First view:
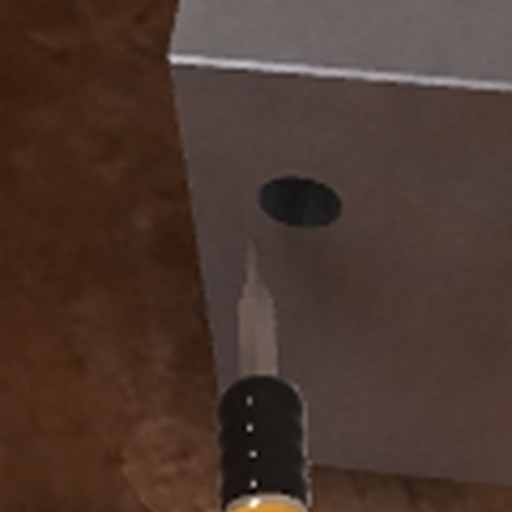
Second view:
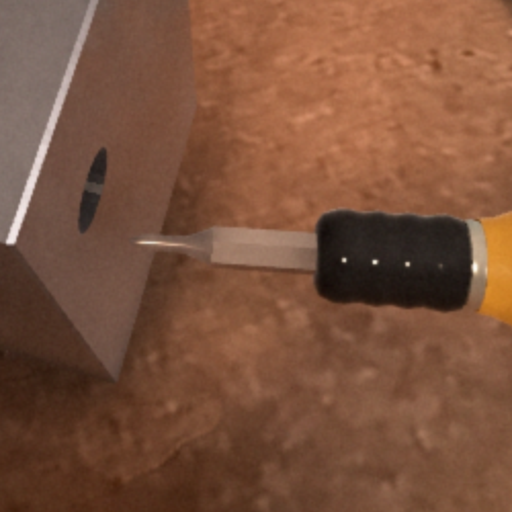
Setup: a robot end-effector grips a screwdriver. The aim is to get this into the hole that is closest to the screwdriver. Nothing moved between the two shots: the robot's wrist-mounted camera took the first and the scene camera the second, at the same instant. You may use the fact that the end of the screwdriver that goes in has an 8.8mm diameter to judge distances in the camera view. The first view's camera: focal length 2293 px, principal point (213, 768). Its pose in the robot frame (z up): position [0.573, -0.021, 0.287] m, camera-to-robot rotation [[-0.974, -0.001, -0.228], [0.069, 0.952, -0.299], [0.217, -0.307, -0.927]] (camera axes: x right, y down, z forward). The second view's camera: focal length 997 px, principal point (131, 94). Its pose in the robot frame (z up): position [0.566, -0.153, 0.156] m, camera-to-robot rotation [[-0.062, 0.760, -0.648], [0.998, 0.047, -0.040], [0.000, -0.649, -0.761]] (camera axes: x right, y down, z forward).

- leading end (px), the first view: (253, 238)
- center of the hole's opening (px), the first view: (300, 202)
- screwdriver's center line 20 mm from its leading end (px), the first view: (259, 391)
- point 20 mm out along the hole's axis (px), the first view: (273, 352)
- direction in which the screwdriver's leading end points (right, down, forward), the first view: [-0.03, -0.94, 0.35]
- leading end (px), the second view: (129, 241)
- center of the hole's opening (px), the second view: (93, 190)
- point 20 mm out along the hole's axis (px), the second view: (269, 235)
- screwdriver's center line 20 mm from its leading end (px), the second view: (316, 254)
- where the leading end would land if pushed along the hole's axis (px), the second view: (80, 228)
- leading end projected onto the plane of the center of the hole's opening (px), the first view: (260, 197)
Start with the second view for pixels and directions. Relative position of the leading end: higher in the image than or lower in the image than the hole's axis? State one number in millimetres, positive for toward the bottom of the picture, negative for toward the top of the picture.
+4.4
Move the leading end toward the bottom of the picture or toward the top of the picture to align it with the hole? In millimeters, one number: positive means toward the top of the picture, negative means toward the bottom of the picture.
+4.4
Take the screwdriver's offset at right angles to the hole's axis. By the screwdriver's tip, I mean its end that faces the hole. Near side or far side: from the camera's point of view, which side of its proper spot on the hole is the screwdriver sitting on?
Near side
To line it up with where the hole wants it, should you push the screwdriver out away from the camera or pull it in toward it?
Push out
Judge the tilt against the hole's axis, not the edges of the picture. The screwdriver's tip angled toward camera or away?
toward
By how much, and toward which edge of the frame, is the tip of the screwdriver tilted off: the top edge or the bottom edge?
10.6° toward the bottom edge
